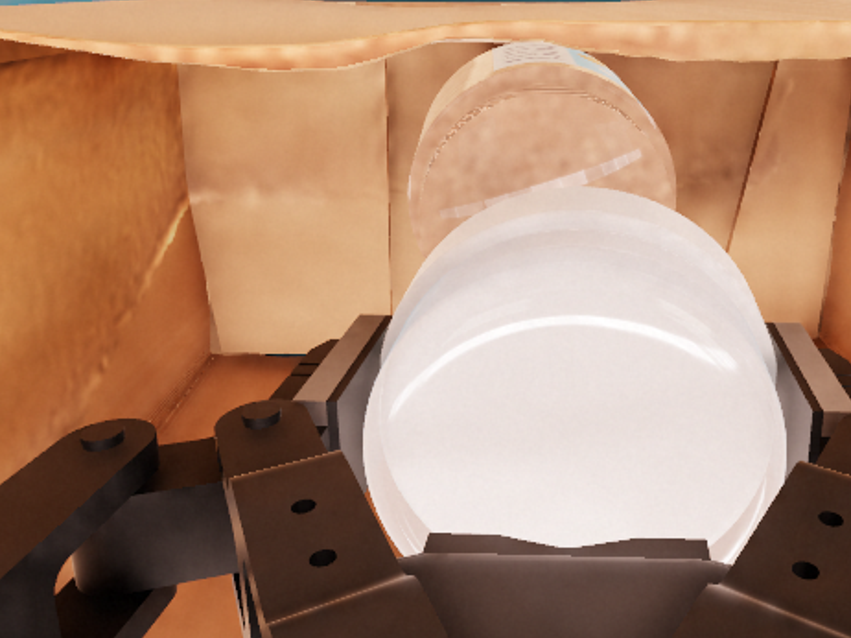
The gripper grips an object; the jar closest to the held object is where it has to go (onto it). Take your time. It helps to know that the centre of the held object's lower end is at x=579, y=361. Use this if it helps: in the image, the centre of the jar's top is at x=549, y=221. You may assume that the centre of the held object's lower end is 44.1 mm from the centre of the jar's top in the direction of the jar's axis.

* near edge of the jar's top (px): x=522, y=96
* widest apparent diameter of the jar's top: 255 px
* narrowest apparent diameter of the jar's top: 237 px
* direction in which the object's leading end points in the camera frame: [0.03, -0.33, 0.94]
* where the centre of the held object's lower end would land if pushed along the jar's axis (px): x=559, y=268
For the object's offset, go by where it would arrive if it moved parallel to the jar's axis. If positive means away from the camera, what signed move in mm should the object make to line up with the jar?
-12.8 mm
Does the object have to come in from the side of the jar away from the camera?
Yes
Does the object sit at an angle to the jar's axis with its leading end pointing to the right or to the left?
right
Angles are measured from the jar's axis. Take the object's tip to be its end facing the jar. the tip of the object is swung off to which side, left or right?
right
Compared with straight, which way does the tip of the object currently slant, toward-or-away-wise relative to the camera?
Away from the camera
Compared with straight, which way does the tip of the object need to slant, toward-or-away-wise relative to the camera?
Toward the camera
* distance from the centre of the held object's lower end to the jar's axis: 12.8 mm
